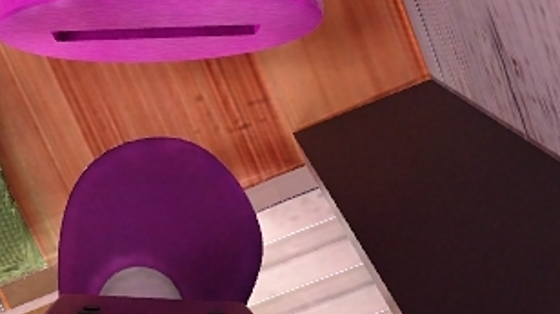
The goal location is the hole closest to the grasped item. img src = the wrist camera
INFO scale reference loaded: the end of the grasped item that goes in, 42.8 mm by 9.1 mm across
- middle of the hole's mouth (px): x=155, y=33
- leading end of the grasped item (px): x=159, y=137
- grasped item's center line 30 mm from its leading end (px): x=159, y=278
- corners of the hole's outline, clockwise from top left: x=50, y=31, x=262, y=23, x=255, y=34, x=56, y=41
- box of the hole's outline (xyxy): [50, 23, 262, 41]
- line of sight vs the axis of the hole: 77°
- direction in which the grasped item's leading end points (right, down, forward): [0.01, -0.99, 0.14]
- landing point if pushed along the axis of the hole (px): x=155, y=37
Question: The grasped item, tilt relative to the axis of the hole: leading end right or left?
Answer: right
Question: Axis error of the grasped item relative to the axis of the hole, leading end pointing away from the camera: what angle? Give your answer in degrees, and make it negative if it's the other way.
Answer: 0
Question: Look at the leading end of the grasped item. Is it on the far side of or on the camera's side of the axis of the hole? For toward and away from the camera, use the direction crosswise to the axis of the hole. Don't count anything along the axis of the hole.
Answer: far side
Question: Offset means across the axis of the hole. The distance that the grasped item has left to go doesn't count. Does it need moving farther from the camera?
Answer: No.
